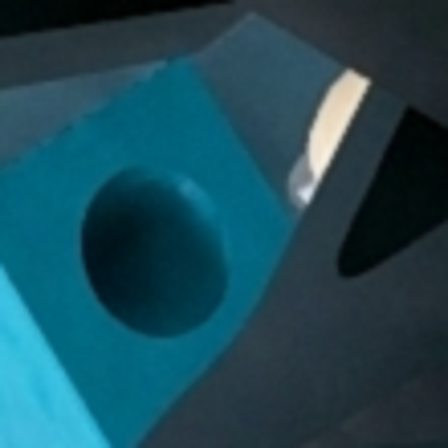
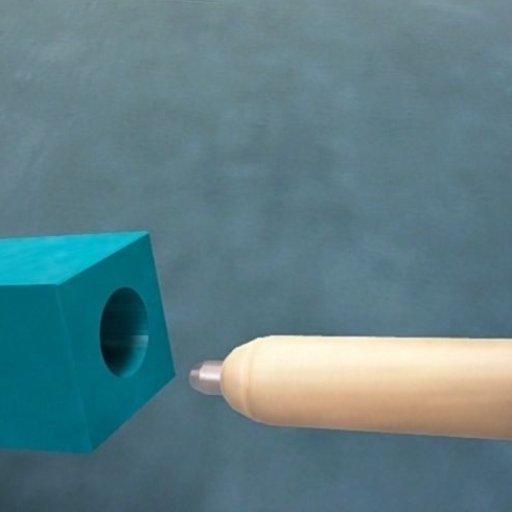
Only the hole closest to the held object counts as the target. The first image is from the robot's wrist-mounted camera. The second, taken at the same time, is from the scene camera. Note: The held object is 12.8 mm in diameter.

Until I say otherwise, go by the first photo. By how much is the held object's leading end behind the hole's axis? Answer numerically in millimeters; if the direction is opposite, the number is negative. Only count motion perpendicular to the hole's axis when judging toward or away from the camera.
+6.4
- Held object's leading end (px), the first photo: (302, 191)
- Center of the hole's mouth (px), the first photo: (157, 249)
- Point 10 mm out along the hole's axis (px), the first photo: (219, 211)
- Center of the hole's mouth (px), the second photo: (125, 332)
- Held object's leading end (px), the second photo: (192, 376)
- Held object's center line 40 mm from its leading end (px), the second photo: (456, 386)
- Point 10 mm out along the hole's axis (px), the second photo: (179, 332)
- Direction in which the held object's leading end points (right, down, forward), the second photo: [-0.90, 0.06, 0.44]
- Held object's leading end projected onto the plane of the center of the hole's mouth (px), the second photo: (124, 375)
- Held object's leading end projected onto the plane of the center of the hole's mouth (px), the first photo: (223, 237)
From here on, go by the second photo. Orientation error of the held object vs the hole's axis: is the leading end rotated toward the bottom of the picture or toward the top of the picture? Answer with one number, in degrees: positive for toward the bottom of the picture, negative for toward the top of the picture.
-0.6
